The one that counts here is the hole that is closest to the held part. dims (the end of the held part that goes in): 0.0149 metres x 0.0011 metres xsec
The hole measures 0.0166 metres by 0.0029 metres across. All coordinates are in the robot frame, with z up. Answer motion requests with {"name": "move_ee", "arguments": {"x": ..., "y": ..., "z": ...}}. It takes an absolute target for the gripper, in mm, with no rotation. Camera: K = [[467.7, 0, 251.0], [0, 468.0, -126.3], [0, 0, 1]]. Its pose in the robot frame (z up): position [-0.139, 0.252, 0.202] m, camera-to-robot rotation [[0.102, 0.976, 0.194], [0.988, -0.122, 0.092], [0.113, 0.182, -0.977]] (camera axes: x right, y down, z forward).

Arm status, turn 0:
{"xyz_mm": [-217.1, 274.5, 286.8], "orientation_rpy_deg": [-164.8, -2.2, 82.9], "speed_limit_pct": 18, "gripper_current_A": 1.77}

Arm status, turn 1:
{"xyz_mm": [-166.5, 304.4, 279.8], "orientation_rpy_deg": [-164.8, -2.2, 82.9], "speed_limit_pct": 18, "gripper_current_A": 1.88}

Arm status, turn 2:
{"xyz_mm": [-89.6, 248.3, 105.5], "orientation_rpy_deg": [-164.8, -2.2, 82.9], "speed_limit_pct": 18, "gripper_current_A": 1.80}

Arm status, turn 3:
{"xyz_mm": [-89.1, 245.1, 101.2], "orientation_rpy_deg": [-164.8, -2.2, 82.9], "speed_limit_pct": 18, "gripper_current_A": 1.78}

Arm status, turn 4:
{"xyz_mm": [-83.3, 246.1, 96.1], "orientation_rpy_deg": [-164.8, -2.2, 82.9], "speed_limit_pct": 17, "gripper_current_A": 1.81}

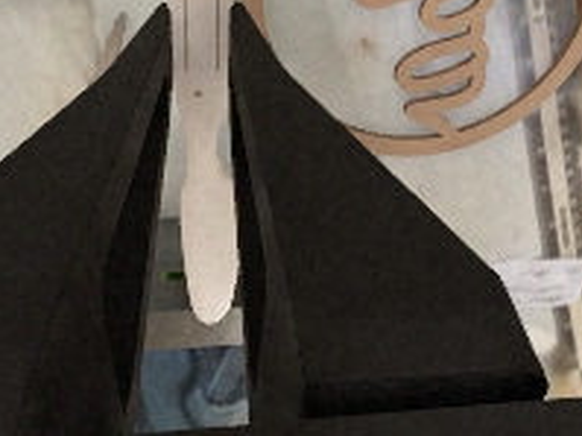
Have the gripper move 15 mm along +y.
{"name": "move_ee", "arguments": {"x": -83.3, "y": 261.1, "z": 96.1}}
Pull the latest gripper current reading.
1.81 A
